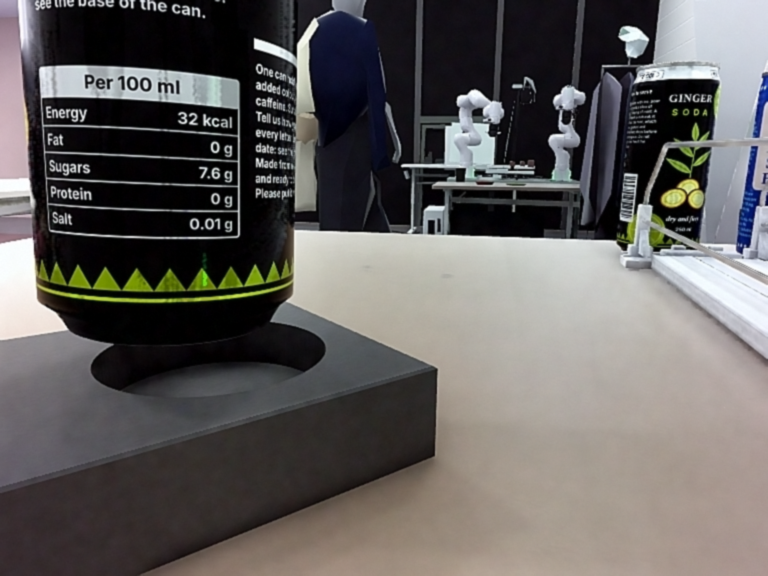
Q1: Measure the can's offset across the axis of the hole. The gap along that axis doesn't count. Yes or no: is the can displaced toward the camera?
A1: Yes
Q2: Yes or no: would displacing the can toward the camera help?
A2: No
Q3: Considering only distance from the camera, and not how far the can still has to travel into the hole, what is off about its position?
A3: It is too close to the camera
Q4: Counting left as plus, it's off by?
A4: 9 mm
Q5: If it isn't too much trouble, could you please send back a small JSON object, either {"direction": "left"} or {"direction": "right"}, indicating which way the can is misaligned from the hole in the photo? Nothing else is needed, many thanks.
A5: {"direction": "left"}
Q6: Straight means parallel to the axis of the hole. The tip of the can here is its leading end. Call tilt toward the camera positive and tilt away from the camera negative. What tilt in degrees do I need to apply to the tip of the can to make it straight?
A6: -2°
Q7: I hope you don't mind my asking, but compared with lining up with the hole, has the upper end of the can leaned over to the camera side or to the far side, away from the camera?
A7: Far side
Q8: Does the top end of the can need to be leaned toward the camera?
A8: Yes
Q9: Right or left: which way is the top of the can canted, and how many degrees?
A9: Right, 3 degrees
